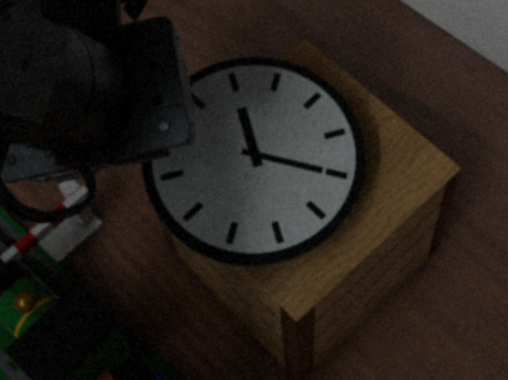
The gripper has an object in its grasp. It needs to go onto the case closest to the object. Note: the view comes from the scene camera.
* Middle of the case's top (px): (301, 165)
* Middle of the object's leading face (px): (254, 158)
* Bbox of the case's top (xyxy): [140, 37, 462, 322]
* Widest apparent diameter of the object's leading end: 221 px
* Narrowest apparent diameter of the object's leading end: 204 px
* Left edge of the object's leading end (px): (142, 163)
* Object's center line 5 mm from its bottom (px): (254, 155)
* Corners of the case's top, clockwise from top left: (140, 162), (305, 37), (462, 168), (296, 322)
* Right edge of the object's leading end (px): (364, 153)
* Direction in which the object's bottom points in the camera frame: [-0.07, 0.47, 0.88]
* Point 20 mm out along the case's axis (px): (301, 149)
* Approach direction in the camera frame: [-0.01, 0.58, 0.81]
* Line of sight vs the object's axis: 22°
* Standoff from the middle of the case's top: 23.2 mm
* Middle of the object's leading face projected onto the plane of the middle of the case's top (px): (256, 177)
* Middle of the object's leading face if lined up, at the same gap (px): (301, 146)

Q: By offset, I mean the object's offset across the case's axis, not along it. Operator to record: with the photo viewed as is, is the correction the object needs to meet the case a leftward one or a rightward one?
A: Rightward

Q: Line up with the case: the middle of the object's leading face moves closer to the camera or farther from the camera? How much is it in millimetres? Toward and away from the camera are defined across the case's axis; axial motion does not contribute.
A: Farther, 6.4 mm

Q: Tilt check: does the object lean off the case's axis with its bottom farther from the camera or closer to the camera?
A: Farther

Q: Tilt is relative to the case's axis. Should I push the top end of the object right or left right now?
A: Left
